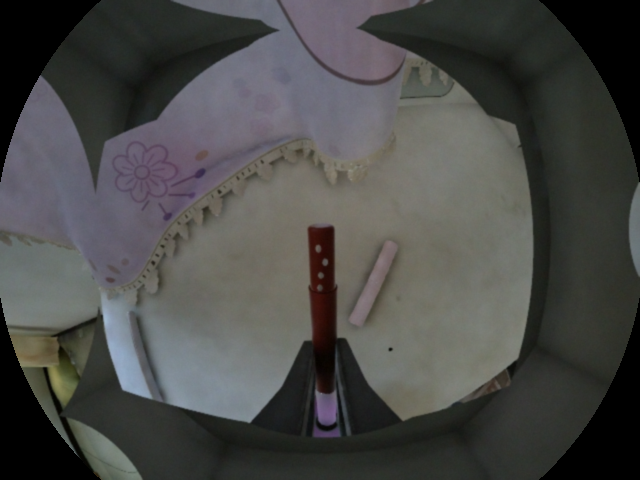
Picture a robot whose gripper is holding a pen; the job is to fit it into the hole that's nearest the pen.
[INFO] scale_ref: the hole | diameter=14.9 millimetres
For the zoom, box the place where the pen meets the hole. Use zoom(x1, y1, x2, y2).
zoom(280, 360, 380, 460)
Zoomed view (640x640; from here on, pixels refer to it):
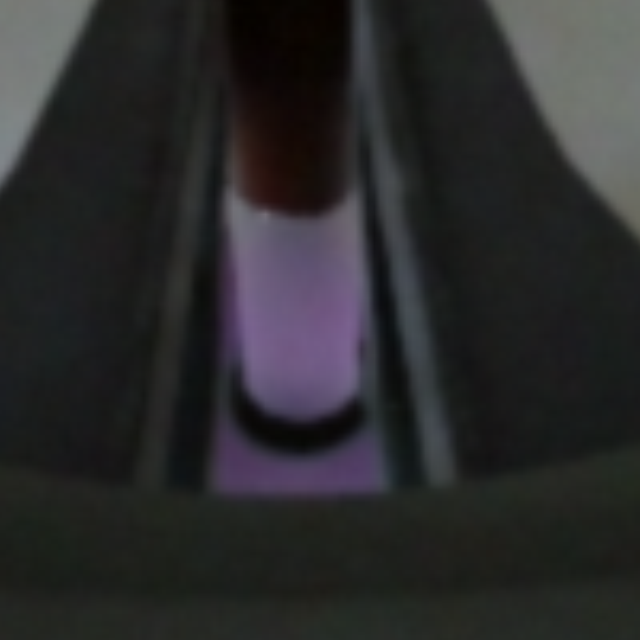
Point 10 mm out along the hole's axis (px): [298, 353]
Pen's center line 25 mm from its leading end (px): [298, 261]
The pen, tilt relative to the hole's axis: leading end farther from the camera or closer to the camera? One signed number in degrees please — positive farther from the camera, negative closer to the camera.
-1
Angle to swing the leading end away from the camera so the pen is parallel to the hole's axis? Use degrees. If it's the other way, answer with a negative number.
1
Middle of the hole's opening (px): [300, 394]
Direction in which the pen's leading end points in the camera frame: [0.03, 0.96, 0.29]
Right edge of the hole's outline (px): [373, 389]
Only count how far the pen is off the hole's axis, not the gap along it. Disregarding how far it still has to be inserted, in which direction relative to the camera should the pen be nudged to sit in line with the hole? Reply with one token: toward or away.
toward
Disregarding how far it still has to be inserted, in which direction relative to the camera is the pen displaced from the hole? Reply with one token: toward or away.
away
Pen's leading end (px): [301, 377]
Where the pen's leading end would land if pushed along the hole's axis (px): [301, 378]
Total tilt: 1°
